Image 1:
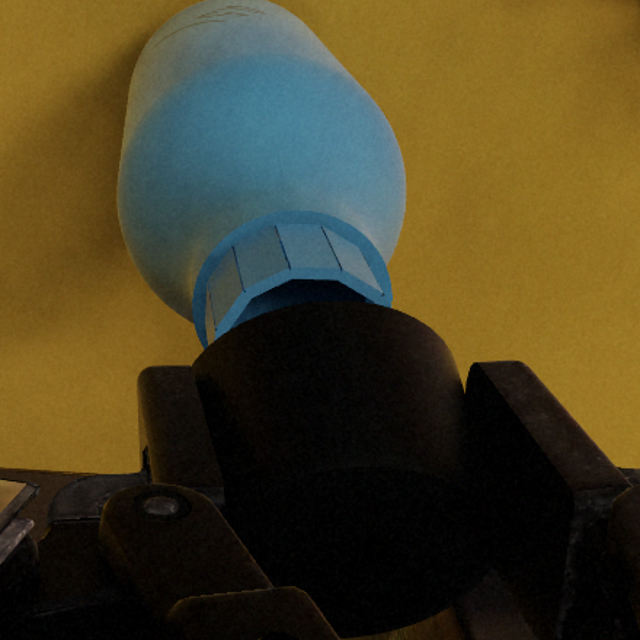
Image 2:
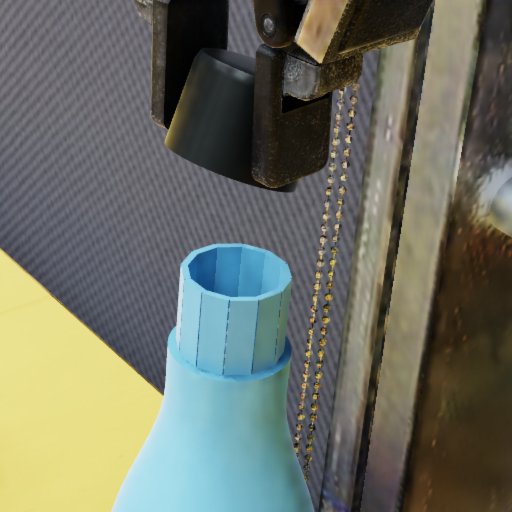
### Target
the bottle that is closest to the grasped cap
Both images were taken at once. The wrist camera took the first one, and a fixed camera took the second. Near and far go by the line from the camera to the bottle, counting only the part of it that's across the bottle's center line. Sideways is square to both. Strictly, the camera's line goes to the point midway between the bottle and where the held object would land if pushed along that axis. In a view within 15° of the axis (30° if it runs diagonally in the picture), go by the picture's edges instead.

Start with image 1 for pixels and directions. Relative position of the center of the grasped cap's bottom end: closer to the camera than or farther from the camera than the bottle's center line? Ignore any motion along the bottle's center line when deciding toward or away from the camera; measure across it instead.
closer
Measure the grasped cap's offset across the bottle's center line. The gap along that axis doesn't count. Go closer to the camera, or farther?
Farther.
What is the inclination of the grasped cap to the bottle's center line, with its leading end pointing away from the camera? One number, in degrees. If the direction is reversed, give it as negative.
-23
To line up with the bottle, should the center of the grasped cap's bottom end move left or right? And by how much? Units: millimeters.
0.8 mm right
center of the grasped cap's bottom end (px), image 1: [315, 399]
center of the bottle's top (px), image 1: [307, 356]
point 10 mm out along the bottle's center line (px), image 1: [315, 380]
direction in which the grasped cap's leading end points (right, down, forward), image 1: [0.04, -0.70, 0.71]
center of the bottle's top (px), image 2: [236, 270]
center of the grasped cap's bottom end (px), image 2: [230, 166]
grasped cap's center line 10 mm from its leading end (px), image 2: [242, 131]
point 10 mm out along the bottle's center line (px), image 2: [239, 240]
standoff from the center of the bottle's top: 38.3 mm
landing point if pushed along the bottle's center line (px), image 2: [220, 287]
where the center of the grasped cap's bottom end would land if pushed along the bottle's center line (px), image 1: [284, 303]
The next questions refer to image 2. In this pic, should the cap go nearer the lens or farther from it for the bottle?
Farther
